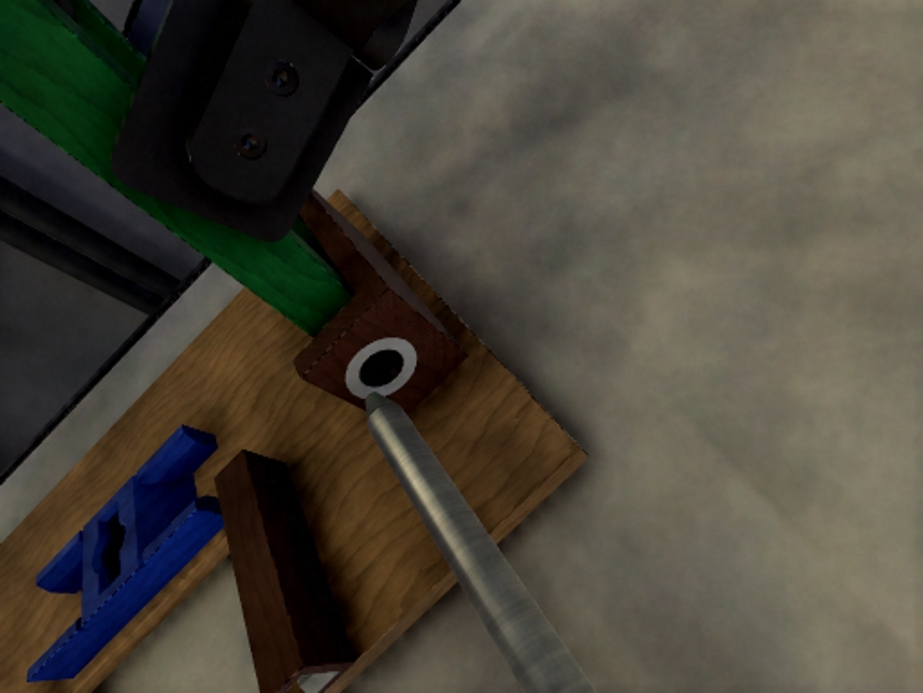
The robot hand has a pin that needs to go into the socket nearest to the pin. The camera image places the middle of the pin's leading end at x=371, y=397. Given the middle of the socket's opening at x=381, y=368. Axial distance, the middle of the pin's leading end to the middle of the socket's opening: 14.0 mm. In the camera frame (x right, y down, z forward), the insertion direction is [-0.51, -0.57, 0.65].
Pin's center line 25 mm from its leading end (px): x=420, y=472
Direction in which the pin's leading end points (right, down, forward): [-0.52, -0.56, 0.64]
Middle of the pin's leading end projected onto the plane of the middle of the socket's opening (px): x=351, y=362
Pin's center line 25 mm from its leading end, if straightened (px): x=418, y=473
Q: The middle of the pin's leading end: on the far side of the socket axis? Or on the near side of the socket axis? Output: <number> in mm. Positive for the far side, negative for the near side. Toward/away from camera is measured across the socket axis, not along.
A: -8.0
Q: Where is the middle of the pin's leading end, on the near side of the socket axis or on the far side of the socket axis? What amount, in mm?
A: Near side, 8.0 mm
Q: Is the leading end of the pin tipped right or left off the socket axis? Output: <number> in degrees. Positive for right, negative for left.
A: -1
